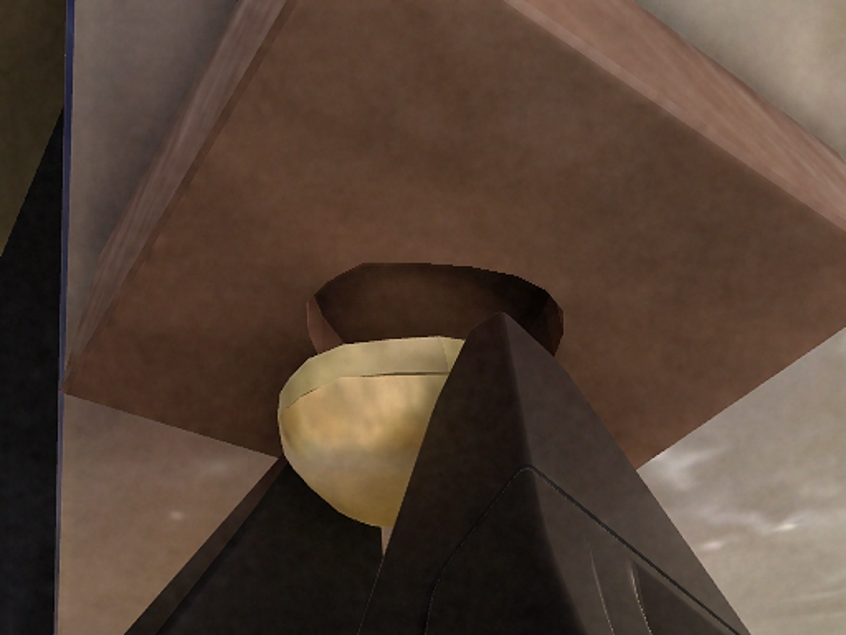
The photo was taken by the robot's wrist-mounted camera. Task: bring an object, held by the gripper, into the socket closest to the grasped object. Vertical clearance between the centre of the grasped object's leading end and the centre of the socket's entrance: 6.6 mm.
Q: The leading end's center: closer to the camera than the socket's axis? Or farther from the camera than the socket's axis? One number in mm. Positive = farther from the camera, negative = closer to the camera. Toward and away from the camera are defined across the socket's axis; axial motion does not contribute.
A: +0.4
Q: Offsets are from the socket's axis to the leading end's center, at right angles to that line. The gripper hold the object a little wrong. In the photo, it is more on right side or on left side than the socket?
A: Left side
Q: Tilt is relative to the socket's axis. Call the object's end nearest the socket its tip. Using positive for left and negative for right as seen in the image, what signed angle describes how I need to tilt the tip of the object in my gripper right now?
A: -5°
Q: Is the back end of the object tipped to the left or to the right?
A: right
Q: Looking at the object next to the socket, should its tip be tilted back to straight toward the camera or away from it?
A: Its tip should be tilted back away from the camera.
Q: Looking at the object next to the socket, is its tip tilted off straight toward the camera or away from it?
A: Its tip is tilted off toward the camera.
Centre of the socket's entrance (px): (430, 343)
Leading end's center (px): (400, 394)
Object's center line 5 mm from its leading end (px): (406, 434)
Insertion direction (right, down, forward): [-0.07, -0.73, 0.68]
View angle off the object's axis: 58°
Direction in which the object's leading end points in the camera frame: [-0.15, -0.78, 0.61]
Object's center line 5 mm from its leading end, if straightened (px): (402, 432)
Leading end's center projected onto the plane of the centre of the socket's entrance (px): (397, 348)
